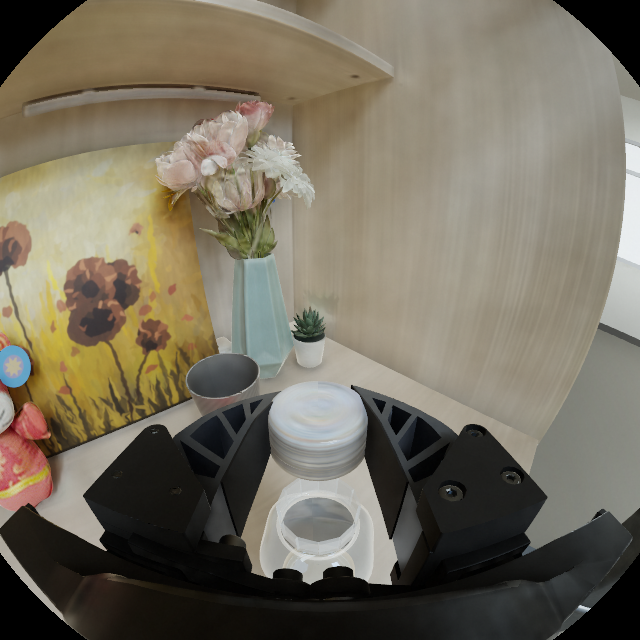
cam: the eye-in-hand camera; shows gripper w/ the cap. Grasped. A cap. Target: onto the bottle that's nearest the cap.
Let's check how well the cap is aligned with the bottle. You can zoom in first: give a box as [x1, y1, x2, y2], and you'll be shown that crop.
[190, 350, 420, 580]
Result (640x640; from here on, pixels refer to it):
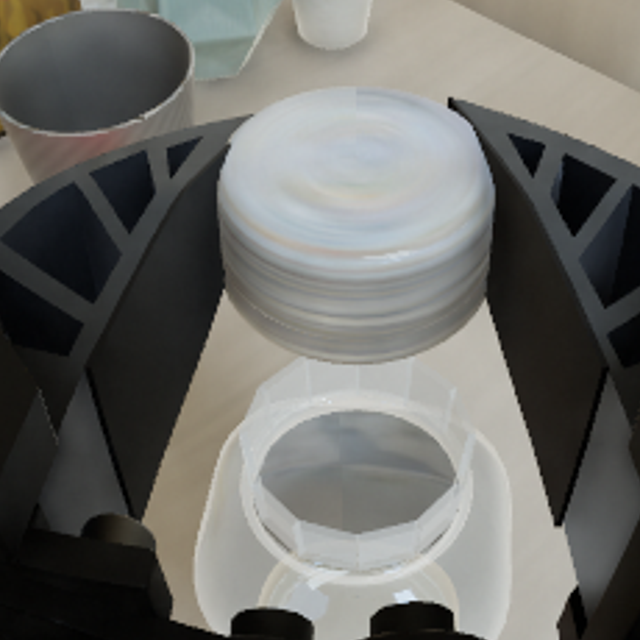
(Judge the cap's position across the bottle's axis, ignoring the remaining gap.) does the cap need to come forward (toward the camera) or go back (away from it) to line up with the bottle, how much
forward, 22.4 mm
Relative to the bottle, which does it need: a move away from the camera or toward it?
toward
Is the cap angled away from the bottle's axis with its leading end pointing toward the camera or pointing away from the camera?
toward
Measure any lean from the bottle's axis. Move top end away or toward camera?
toward
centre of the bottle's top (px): (357, 438)
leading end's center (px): (357, 261)
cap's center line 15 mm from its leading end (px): (356, 189)
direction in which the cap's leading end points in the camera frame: [0.00, 0.94, 0.35]
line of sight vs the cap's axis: 43 degrees
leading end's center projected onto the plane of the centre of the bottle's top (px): (356, 321)
